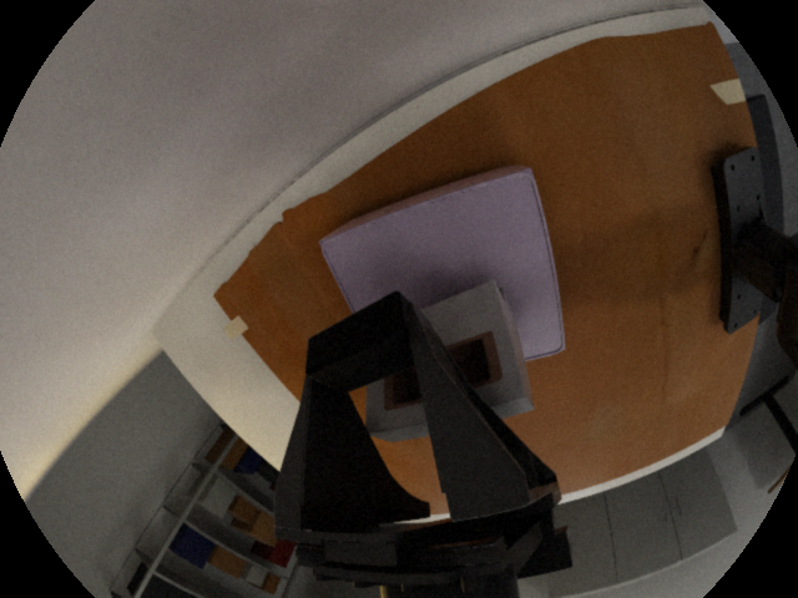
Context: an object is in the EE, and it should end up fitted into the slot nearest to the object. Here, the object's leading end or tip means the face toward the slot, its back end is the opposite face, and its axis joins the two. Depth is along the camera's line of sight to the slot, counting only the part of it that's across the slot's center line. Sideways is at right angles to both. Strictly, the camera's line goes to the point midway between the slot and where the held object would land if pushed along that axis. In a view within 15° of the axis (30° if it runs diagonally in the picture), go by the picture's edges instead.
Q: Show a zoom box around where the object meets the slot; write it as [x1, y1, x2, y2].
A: [300, 230, 550, 480]
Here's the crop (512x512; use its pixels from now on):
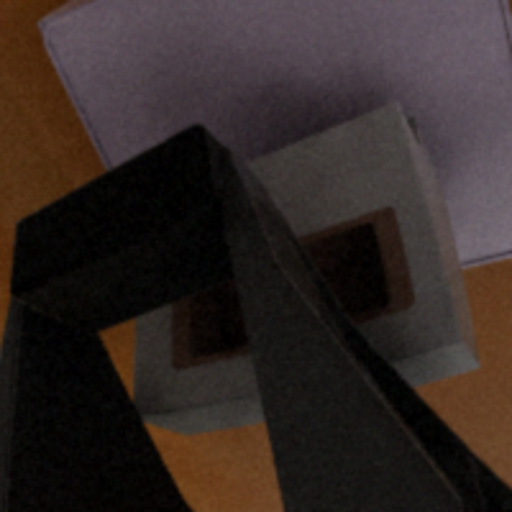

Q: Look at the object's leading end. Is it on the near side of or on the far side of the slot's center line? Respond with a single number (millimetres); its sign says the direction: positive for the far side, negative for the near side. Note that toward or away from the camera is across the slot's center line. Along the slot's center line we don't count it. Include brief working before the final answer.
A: Leading end at (173, 265), slot at (280, 293)
Gap along the axis ≈ 25.9 mm
Pushed straight in, it lands at (232, 305)
Its miss has a component of 30.8 px to the far side
Scale that way ≈ 3.24 px/mm
Offset = 30.8 / 3.24 = 9.5 mm
=> 9.5

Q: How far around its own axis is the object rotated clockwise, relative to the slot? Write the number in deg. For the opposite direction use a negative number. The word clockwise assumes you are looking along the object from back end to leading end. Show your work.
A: Across its leading end, its midline runs from (89, 301) to (273, 220)
Matched to the slot, that would run from (89, 292) to (274, 230)
So it's rolled about 5° counterclockwise
=> -5

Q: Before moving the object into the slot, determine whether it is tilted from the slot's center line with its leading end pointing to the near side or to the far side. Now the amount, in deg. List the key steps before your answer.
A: If it were straight, the object would be seen about 44° from end-on
It's seen about 44° from end-on
Its back end leans 44 - 44 = 0°
=> 0 degrees

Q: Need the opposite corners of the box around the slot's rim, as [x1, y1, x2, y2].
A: [189, 220, 390, 359]

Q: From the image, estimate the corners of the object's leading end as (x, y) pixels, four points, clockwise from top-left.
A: (89, 266), (265, 183), (281, 261), (89, 338)

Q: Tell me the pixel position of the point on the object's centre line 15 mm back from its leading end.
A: (131, 236)

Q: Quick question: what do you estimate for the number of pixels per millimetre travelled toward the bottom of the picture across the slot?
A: 4.1

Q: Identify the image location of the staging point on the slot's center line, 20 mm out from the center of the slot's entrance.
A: (239, 261)

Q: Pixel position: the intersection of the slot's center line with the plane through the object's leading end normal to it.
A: (225, 250)
